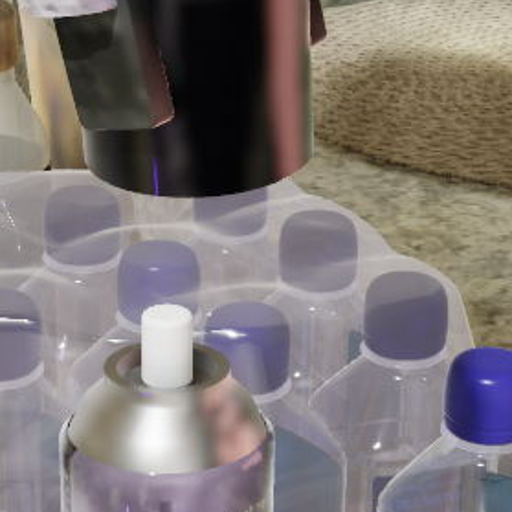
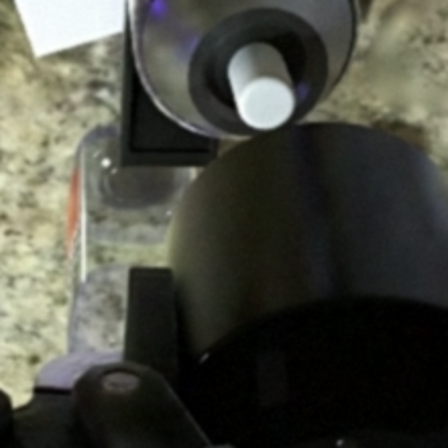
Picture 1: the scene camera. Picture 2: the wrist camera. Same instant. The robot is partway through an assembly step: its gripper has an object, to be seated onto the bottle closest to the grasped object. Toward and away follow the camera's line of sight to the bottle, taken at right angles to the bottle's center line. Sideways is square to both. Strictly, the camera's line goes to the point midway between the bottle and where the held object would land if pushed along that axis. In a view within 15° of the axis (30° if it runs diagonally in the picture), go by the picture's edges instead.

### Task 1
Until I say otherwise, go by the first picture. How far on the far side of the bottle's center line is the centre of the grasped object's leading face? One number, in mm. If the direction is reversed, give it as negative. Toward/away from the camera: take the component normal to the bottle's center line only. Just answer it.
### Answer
-2.5
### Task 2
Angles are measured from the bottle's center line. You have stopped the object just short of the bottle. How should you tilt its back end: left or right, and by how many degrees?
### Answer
Right, 3.3°
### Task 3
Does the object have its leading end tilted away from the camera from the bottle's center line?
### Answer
yes
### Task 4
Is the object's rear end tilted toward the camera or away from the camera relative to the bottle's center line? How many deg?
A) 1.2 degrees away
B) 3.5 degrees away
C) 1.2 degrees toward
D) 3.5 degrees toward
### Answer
D
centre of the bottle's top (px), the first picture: (166, 312)
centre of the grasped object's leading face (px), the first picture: (199, 150)
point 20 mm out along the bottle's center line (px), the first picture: (166, 233)
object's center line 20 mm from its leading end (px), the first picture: (194, 67)
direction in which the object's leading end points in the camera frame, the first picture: [0.02, 0.88, 0.48]
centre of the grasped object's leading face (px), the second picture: (312, 253)
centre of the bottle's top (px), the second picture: (267, 105)
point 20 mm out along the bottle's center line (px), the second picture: (283, 155)
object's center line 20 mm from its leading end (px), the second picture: (325, 325)
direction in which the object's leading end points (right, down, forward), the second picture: [0.06, -0.59, 0.80]
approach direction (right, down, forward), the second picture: [-0.03, -0.60, 0.80]
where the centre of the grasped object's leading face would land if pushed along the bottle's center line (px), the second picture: (276, 138)
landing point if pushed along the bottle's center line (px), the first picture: (199, 316)
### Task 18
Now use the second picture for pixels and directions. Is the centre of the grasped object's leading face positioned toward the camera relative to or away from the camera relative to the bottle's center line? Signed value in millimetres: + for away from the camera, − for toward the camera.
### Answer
+7.9
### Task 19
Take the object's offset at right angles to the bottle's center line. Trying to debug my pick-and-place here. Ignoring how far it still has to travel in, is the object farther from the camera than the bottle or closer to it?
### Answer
Farther
